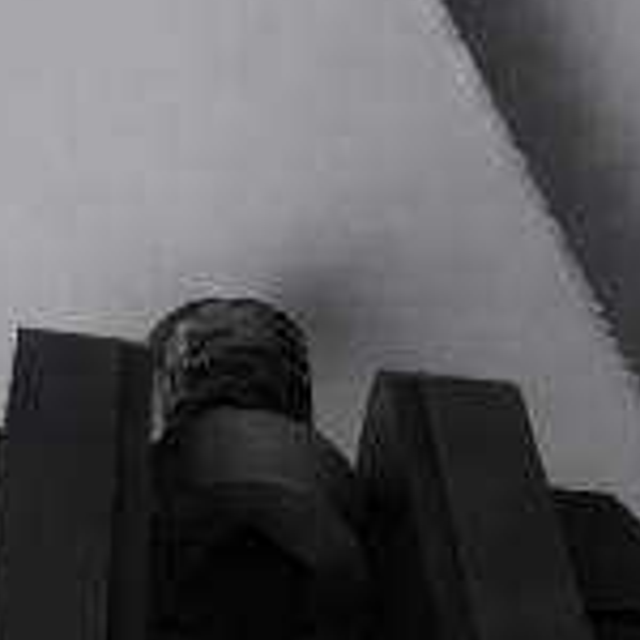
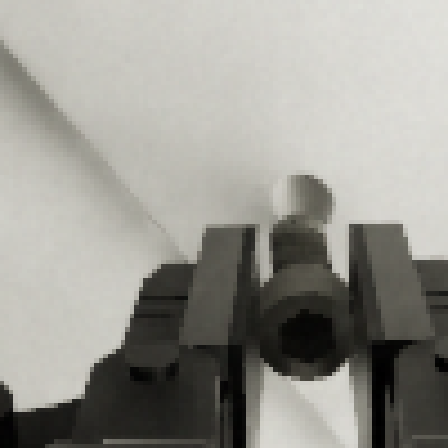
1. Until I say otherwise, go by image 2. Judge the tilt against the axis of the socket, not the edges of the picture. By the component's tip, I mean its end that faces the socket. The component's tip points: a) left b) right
a

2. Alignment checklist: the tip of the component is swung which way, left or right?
left

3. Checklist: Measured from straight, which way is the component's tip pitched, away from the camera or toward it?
The tip is pitched 11° away from the camera.

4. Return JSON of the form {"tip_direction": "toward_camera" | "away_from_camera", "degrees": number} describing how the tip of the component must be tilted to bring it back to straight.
{"tip_direction": "toward_camera", "degrees": 11}

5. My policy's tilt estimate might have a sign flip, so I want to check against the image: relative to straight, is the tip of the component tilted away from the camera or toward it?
The tip is tilted away from the camera.

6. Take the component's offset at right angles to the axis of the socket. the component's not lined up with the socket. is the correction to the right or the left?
to the left

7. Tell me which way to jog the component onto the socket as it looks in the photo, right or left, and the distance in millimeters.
Left, 1 millimeter

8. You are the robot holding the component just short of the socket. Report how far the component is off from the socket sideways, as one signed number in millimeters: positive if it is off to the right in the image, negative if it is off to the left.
+1 mm

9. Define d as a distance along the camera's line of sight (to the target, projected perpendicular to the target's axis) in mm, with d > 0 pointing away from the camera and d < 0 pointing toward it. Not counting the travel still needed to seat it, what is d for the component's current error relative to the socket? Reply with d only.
2
